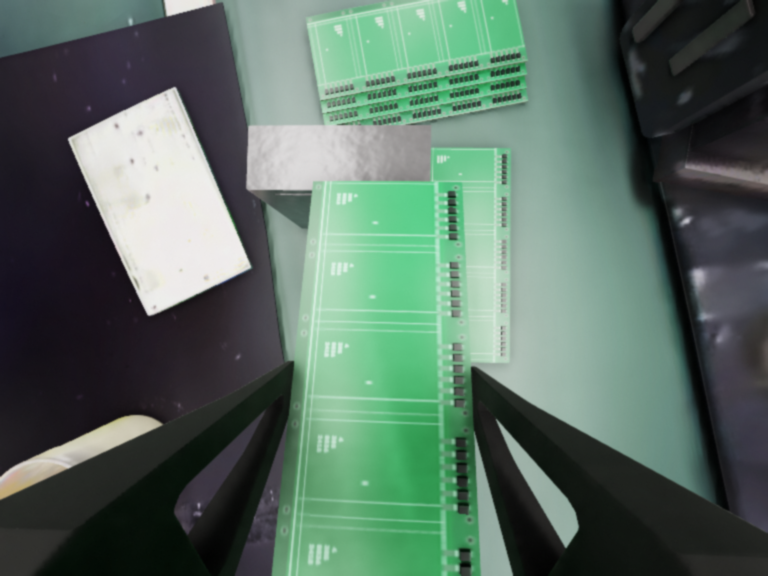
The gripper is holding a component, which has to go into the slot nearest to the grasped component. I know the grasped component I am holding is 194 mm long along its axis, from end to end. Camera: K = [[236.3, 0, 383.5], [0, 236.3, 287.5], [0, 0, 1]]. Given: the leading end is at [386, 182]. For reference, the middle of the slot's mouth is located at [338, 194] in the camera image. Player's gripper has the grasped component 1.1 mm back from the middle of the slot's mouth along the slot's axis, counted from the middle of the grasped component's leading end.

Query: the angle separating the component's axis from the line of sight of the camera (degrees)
54

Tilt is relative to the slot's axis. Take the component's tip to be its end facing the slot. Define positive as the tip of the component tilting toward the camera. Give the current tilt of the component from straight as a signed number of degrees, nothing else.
-11

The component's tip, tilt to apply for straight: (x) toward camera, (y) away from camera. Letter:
x

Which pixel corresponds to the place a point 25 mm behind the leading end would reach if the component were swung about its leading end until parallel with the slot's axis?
[385, 228]

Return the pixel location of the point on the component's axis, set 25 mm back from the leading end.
[385, 224]

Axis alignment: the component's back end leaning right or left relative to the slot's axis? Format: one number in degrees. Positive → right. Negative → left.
-2

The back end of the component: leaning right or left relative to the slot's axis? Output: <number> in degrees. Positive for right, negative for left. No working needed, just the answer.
-2

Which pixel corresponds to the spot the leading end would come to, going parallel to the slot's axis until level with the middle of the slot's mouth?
[386, 180]

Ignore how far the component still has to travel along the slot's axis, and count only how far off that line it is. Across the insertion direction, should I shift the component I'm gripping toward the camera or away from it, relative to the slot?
I should shift it away from the camera.

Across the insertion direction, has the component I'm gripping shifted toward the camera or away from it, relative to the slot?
It has shifted toward the camera.

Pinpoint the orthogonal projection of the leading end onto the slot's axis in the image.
[337, 196]

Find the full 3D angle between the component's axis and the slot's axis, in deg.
11
